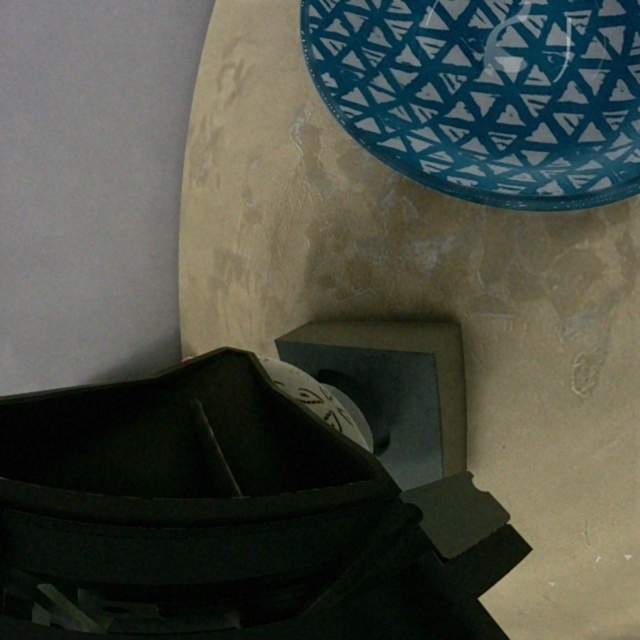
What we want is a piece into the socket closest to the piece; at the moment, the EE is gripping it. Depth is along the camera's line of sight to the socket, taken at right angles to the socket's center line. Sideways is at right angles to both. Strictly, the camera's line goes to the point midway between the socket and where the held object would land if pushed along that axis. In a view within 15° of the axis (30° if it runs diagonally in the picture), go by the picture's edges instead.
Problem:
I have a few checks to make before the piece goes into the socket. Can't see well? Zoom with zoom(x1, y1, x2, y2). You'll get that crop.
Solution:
zoom(260, 330, 430, 500)
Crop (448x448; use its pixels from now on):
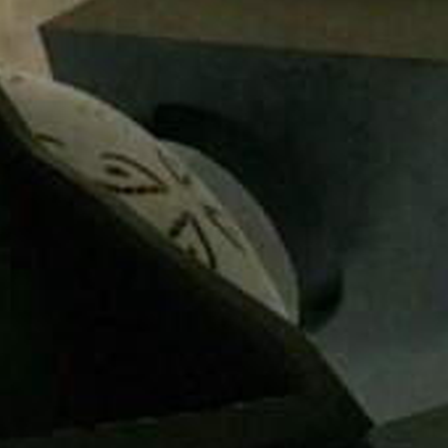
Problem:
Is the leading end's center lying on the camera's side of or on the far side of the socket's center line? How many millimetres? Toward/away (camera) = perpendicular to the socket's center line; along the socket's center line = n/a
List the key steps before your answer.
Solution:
Leading end at [205, 249], socket at [219, 230]
Gap along the axis ≈ 10.3 mm
Pushed straight in, it lands at [237, 221]
Its miss has a component of 19.0 px towards the camera
Scale that way ≈ 2.79 px/mm
Offset = 19.0 / 2.79 = 6.8 mm
Answer: Camera's side, 6.8 mm
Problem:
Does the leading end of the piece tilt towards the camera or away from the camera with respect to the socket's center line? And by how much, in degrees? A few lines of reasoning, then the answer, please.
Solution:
If it were straight, the piece would be seen about 57° from end-on
It's seen about 59° from end-on
Its back end leans 59 - 57 = 2° away from the camera, so its leading end points towards the camera
Answer: Towards, 2 deg
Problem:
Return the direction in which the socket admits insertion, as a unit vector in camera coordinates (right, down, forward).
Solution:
[0.66, -0.35, 0.66]
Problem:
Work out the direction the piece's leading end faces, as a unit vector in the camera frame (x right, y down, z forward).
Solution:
[0.73, -0.30, 0.61]
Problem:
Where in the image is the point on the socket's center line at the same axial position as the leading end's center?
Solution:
[188, 257]
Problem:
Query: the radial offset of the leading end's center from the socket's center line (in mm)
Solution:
6.9 mm
